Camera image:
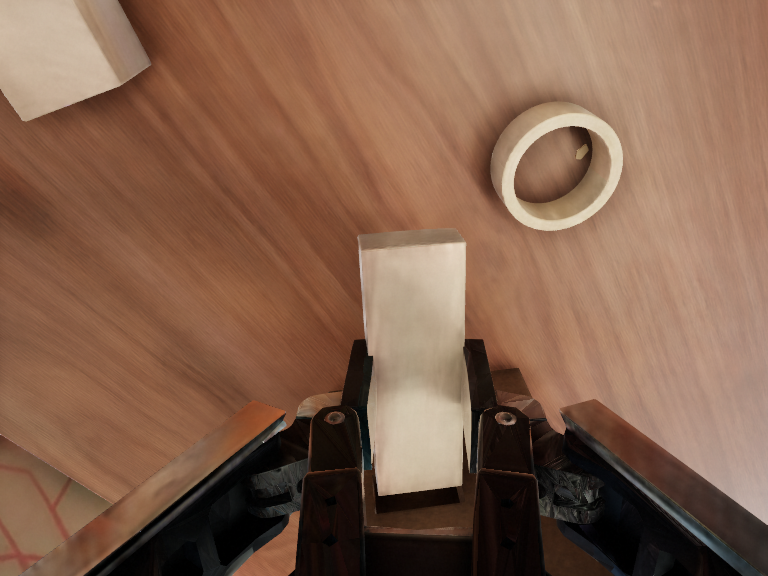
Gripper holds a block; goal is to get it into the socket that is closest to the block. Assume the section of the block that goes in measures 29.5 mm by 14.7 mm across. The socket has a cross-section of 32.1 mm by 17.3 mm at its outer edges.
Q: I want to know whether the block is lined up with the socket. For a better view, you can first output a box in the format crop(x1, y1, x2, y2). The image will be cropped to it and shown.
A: crop(130, 166, 540, 576)
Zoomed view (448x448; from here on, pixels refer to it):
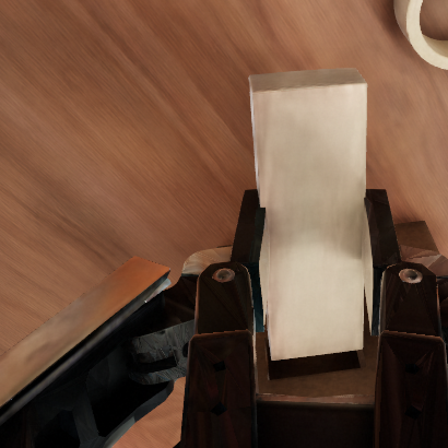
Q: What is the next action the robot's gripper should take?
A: Tilt the block's rear end 9 degrees closer to the camera, pivoting on its leading end. Then push it straight in.
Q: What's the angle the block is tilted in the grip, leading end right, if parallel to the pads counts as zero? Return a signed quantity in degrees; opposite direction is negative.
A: +1
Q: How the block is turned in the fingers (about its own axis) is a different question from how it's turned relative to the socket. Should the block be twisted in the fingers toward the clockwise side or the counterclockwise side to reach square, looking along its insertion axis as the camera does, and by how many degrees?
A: the clockwise side, 10 degrees
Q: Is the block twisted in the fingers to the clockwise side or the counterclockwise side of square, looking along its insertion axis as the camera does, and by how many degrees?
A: the counterclockwise side, 10 degrees
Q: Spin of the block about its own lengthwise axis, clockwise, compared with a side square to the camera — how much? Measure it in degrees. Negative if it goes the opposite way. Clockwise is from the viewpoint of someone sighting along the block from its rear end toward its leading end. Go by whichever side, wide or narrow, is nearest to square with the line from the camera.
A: -8
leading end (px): (313, 339)
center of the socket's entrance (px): (313, 350)
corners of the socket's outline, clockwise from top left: (263, 335), (355, 323), (367, 367), (267, 380)
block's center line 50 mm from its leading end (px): (308, 208)
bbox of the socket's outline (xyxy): [263, 323, 367, 380]
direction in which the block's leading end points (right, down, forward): [0.06, 0.91, 0.42]
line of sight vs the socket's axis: 36 degrees
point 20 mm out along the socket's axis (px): (310, 310)
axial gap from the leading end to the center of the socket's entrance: 6.2 mm
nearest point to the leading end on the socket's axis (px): (312, 338)
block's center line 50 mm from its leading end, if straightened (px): (305, 224)
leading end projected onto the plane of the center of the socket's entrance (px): (314, 351)
